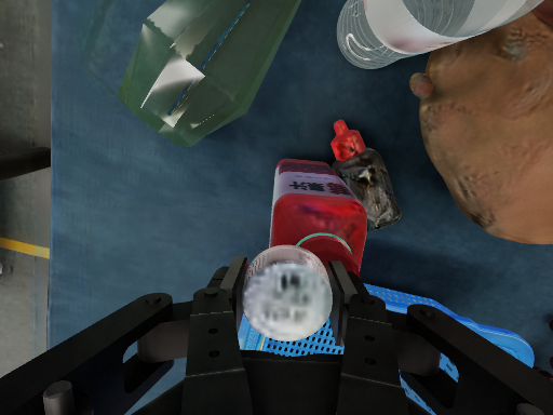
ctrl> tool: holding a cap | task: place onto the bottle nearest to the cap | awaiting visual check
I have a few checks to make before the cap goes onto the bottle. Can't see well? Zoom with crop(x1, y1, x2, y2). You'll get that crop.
crop(160, 190, 380, 410)
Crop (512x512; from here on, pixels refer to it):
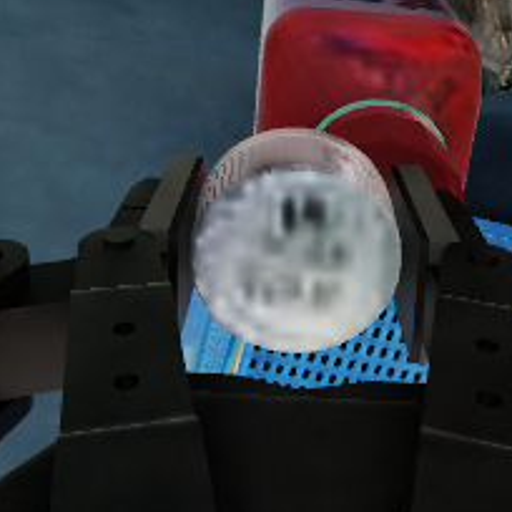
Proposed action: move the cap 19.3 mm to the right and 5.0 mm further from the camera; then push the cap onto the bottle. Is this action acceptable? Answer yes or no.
No. Tilt the cap's tail end 4° further from the camera, pivoting on its leading end. Then make that move, and slide it straight on.
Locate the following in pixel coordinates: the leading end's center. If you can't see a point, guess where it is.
(294, 219)
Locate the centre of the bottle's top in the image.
(386, 211)
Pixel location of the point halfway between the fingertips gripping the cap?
(294, 215)
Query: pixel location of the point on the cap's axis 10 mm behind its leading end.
(294, 245)
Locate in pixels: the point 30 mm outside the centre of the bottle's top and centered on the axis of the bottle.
(410, 306)
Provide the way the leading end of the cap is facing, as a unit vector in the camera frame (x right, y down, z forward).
[0.02, -0.26, 0.97]
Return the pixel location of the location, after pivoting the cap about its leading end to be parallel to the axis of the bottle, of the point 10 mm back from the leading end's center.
(295, 248)
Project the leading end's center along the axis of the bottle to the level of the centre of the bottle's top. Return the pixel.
(293, 203)
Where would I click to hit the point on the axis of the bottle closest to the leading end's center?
(390, 227)
